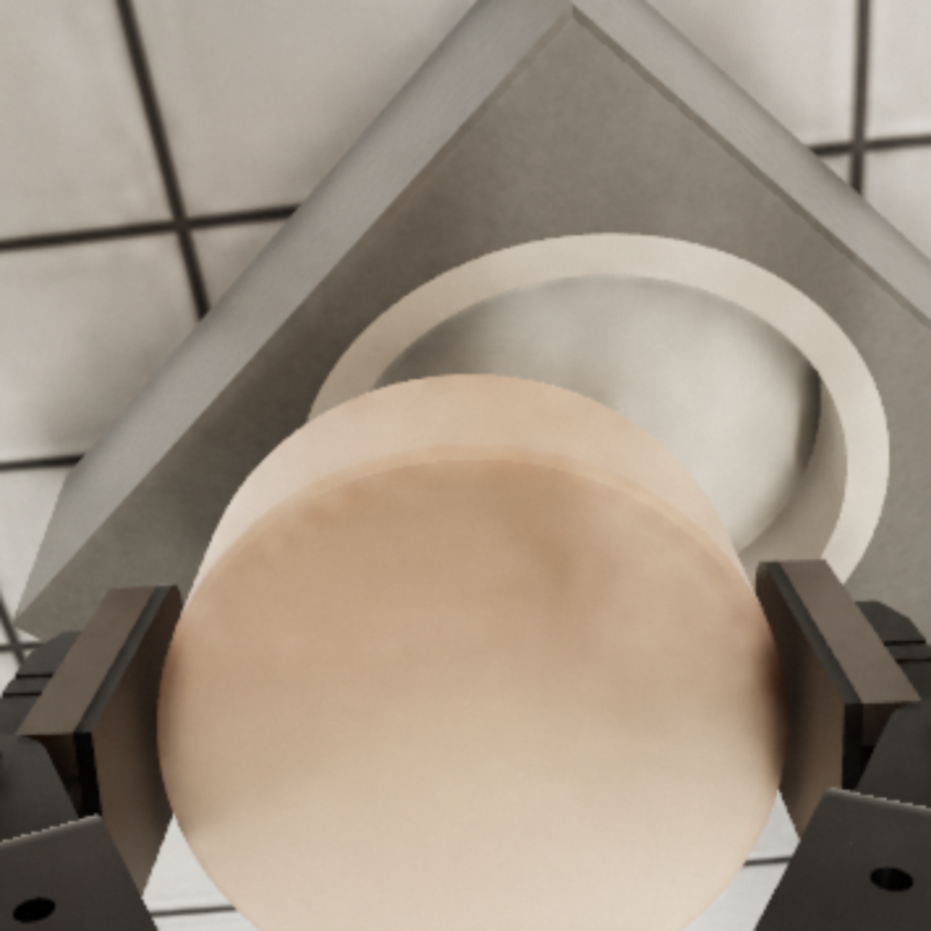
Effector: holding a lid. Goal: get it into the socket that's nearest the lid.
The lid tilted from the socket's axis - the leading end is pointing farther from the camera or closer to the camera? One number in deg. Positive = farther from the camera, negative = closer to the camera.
16
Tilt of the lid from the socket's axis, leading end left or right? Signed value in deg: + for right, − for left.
-1
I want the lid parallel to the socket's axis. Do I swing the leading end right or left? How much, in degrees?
Right, 1 degree
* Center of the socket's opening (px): (591, 498)
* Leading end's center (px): (470, 633)
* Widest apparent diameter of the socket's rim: 511 px
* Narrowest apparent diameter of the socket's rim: 403 px
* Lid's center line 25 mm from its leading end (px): (473, 749)
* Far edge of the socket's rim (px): (600, 680)
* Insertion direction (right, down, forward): [-0.01, -0.57, 0.82]
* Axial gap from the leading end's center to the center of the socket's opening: 24.6 mm
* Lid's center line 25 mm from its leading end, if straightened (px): (474, 802)
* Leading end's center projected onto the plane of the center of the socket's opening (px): (467, 503)
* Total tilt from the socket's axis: 16 degrees
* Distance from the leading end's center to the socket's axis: 16.3 mm
